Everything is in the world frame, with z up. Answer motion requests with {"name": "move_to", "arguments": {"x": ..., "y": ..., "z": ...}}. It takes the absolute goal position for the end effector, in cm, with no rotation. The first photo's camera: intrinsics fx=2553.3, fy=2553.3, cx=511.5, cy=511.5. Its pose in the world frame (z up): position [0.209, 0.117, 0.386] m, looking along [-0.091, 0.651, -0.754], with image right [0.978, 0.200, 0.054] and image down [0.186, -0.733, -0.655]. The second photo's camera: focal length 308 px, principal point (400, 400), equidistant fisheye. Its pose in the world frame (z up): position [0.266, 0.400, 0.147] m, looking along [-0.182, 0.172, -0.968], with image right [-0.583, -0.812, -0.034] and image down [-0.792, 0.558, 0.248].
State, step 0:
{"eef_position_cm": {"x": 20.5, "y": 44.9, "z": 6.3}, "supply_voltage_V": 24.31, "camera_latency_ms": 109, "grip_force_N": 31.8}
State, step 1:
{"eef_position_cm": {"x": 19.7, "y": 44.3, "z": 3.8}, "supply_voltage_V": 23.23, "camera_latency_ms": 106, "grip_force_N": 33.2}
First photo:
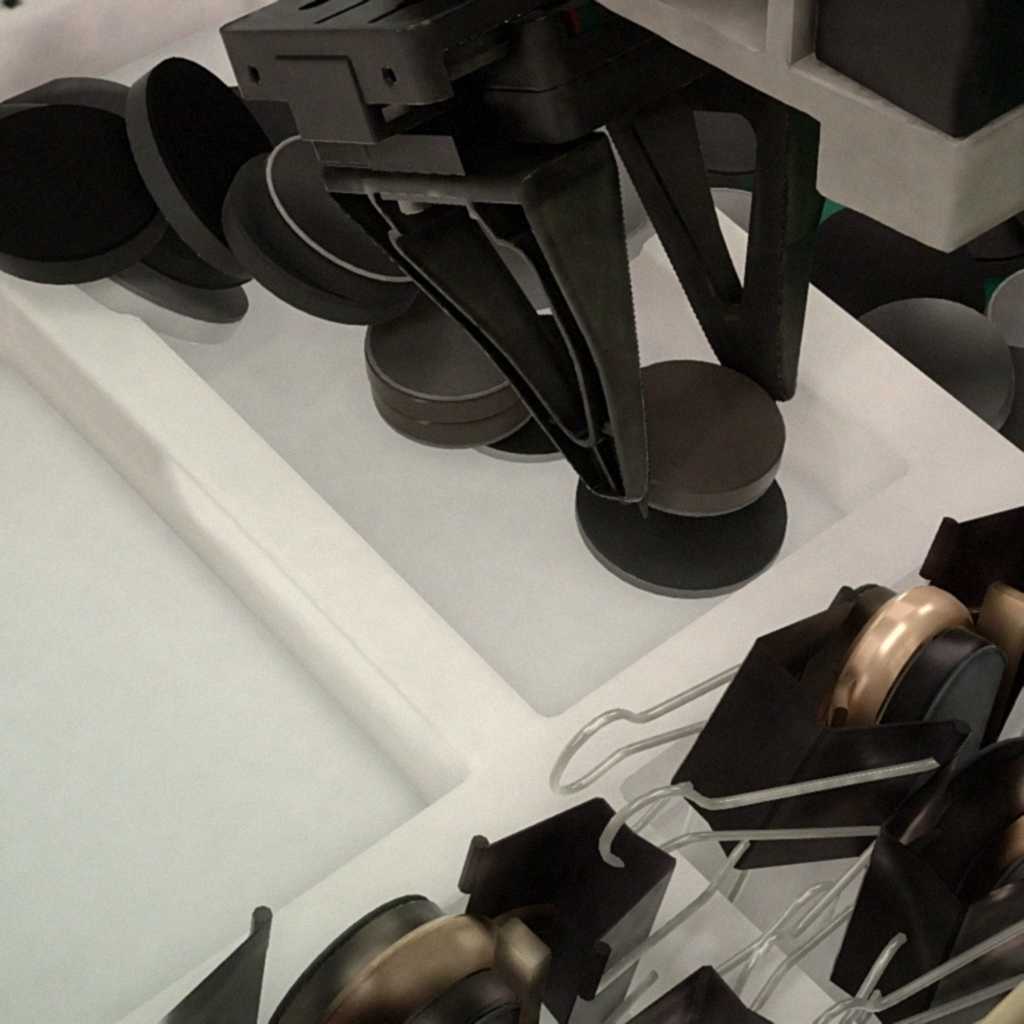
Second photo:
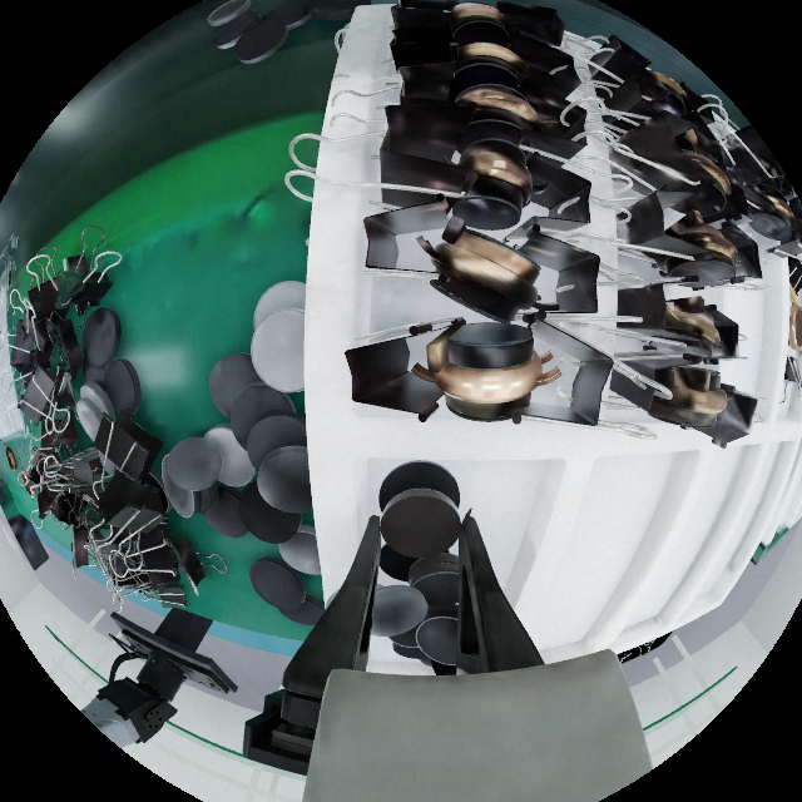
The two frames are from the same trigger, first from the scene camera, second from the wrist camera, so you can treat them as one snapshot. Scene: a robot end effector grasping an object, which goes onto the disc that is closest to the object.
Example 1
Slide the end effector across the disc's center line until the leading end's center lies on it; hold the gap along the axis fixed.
{"name": "move_to", "arguments": {"x": 19.7, "y": 44.3, "z": 3.8}}
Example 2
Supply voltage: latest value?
23.23 V
